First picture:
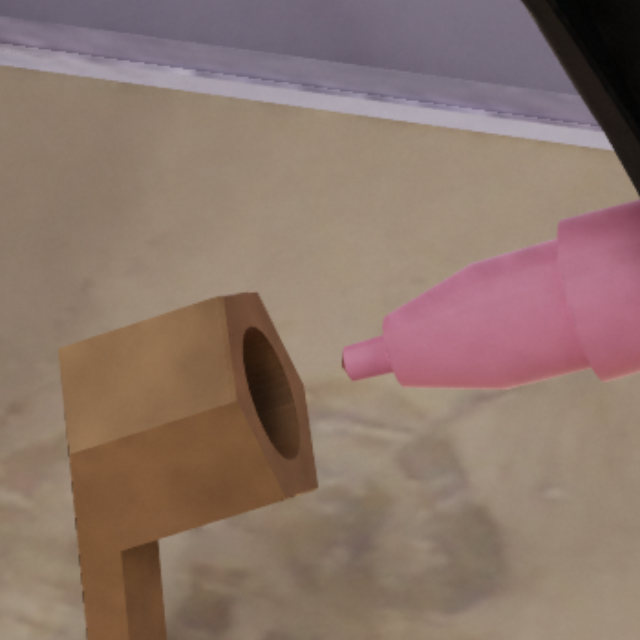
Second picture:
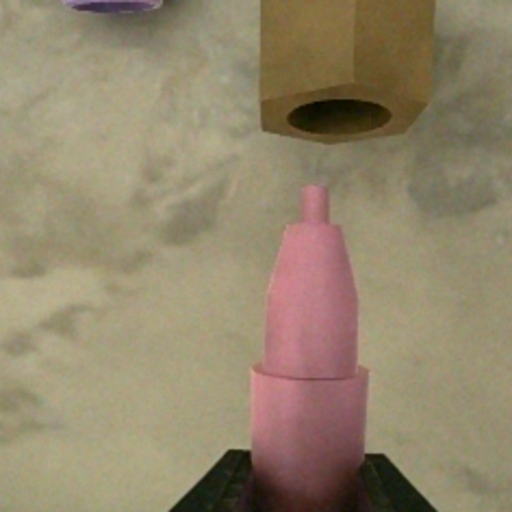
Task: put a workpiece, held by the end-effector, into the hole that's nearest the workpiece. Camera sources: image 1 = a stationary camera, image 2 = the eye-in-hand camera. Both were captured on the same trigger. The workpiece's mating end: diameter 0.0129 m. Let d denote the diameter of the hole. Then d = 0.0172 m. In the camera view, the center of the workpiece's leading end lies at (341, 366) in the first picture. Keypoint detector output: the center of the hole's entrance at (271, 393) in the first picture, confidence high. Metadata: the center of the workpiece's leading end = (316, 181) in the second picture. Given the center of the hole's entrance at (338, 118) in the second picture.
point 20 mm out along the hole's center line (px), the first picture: (421, 345)
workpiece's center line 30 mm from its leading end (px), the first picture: (576, 302)
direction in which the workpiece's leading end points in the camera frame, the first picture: [-0.94, 0.25, 0.24]
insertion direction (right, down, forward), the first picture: [-0.92, 0.29, 0.26]
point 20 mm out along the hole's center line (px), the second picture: (335, 241)
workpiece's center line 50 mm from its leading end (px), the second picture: (306, 474)
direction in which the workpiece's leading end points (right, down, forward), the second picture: [0.02, -0.99, -0.15]
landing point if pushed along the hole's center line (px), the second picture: (317, 112)
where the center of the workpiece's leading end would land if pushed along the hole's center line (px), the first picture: (260, 392)

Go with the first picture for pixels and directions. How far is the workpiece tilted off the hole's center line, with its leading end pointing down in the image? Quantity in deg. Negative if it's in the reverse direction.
-2.5

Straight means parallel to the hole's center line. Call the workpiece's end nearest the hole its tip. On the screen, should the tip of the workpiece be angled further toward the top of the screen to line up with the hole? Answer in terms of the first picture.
No

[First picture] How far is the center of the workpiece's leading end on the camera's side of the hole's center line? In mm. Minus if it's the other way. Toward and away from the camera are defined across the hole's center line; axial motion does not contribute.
+4.5

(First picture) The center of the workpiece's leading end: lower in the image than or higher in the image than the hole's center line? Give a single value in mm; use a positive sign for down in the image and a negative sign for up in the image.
-0.5

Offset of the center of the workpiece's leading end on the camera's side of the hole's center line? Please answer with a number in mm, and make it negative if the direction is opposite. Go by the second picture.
+3.0

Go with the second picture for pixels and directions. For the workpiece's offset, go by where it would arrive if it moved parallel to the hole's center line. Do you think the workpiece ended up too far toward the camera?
Yes

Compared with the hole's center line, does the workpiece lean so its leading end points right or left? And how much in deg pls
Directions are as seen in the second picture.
right, 0.5°
